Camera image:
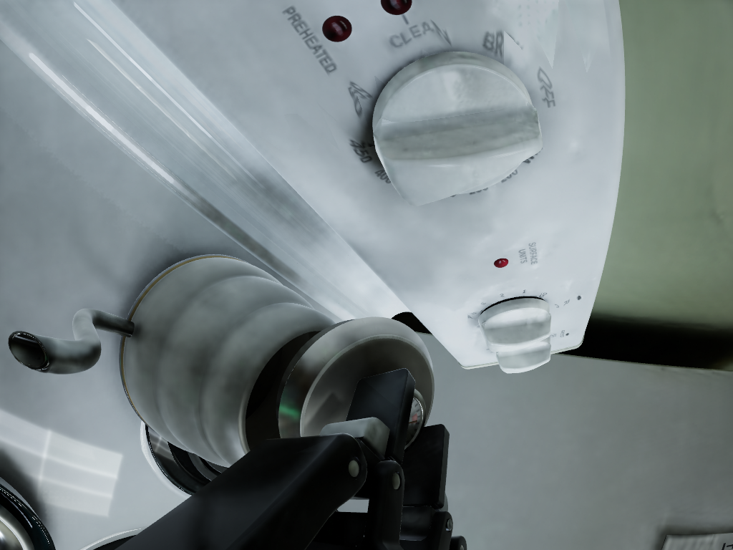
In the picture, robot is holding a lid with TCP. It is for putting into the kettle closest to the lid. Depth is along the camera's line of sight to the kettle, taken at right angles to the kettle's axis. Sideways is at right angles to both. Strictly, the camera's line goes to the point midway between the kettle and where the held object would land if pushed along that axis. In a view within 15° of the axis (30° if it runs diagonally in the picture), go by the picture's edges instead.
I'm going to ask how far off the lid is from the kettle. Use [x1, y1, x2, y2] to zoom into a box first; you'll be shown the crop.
[190, 190, 550, 550]
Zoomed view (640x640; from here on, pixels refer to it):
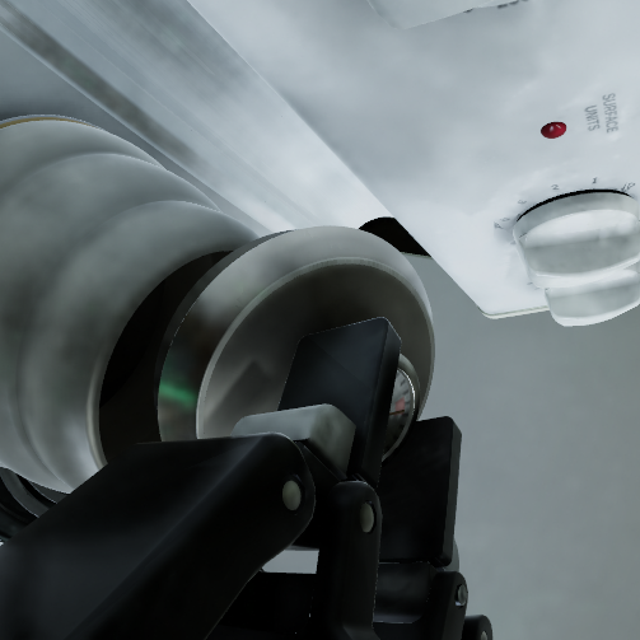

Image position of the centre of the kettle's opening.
[211, 383]

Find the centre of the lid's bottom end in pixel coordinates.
[293, 370]

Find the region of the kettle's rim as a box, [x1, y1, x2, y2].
[98, 248, 294, 503]

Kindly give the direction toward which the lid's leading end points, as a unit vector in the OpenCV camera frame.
[-0.55, -0.05, 0.84]

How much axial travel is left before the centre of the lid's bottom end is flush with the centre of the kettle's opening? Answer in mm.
22.7 mm

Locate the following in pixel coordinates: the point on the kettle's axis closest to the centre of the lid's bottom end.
[273, 410]

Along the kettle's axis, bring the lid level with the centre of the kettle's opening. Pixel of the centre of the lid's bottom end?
[230, 347]

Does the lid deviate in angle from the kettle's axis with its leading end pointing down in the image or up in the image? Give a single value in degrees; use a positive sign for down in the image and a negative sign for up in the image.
-10

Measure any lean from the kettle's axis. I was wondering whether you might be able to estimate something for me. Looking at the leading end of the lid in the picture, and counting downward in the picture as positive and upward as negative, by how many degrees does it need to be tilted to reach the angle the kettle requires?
+10°

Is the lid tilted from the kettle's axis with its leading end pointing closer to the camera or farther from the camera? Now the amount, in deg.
farther, 20°

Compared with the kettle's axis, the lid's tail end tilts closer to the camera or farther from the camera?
closer

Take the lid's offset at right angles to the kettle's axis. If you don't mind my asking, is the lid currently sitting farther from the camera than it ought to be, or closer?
farther
